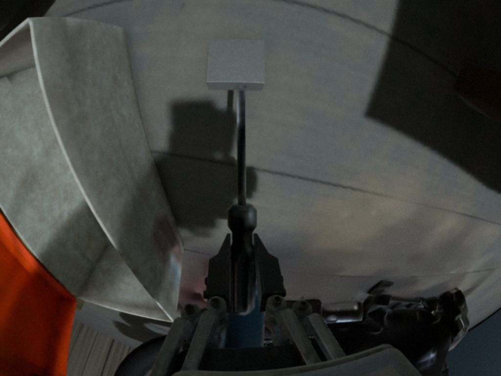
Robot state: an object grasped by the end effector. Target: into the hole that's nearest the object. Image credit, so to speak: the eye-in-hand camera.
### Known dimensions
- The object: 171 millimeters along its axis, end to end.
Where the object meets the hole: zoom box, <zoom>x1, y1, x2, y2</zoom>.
<zoom>170, 40, 270, 140</zoom>
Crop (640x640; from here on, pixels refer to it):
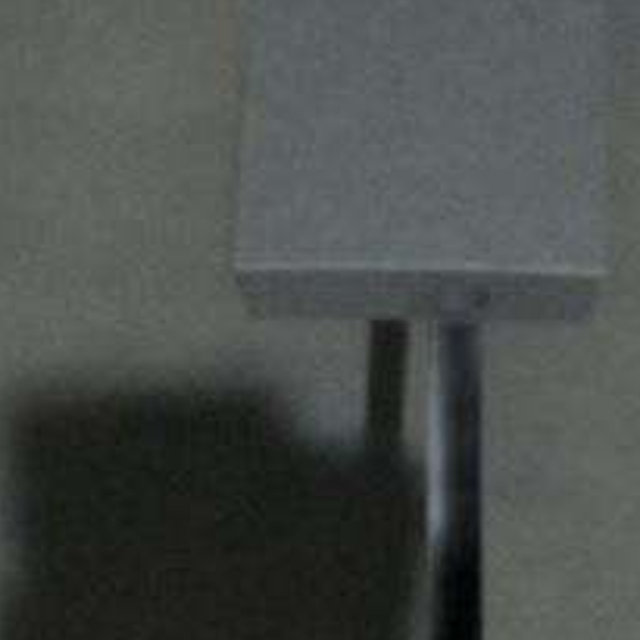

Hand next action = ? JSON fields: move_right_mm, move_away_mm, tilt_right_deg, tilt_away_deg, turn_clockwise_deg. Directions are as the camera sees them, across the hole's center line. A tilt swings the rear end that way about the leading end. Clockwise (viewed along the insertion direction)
{"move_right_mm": 0.1, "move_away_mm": -2.1, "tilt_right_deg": 0, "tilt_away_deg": -4, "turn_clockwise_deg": 0}
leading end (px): (455, 322)
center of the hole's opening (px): (457, 298)
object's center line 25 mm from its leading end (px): (451, 547)
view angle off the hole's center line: 68 degrees
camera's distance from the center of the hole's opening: 15.1 cm
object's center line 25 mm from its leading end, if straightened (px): (451, 545)
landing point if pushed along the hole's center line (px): (456, 305)
